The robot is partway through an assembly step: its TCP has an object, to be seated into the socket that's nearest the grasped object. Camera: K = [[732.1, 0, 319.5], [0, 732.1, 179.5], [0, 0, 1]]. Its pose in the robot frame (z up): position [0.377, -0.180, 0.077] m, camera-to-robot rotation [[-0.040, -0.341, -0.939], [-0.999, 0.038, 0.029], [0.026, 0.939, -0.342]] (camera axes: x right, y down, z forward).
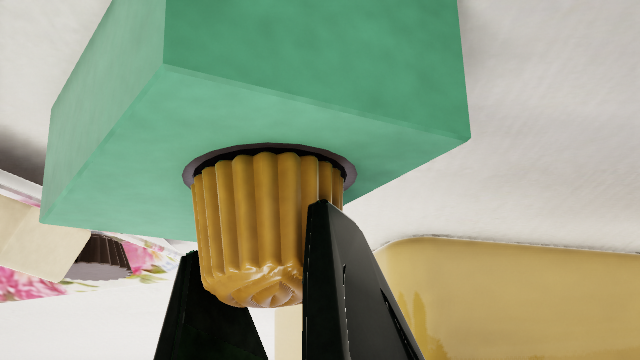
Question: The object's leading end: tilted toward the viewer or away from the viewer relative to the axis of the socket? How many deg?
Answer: Away, 2°
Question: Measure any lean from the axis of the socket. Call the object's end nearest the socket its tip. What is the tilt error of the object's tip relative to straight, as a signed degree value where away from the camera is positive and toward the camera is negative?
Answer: +2°
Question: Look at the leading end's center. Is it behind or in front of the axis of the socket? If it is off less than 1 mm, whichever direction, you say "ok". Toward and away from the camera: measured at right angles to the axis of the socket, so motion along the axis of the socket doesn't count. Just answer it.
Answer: In front
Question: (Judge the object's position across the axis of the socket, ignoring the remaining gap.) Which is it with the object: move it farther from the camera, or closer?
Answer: Move it farther from the camera, 2 mm.
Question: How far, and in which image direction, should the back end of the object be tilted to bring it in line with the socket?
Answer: 2° to the left
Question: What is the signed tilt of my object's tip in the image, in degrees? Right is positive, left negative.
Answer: -2°
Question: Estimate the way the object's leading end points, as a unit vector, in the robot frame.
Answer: [-0.02, 0.04, -1.00]
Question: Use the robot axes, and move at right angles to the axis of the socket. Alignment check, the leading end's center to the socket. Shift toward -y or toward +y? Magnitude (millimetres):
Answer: 0 mm
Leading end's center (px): [267, 183]
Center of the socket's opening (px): [270, 178]
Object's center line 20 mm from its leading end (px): [272, 288]
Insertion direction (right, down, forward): [-0.03, -0.94, 0.34]
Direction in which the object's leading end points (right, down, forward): [-0.07, -0.93, 0.37]
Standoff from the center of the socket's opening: 2 mm
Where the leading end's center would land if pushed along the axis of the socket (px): [267, 174]
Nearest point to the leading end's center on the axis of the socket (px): [270, 187]
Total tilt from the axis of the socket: 3°
